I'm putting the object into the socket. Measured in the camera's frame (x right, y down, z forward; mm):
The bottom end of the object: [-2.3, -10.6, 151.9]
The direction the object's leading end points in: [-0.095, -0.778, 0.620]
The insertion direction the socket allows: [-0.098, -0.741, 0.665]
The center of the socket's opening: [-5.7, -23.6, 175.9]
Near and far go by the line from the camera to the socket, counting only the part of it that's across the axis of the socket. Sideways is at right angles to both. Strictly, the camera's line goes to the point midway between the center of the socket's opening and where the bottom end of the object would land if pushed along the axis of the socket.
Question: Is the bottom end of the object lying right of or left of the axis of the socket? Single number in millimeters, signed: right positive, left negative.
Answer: +2

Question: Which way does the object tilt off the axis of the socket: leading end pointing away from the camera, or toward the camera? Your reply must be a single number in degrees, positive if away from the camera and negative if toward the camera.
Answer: -3

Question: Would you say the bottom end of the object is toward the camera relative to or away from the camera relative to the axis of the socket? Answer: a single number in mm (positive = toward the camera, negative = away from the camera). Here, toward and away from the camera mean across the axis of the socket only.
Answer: +9

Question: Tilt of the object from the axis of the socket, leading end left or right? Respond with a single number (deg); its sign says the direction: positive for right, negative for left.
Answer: 0
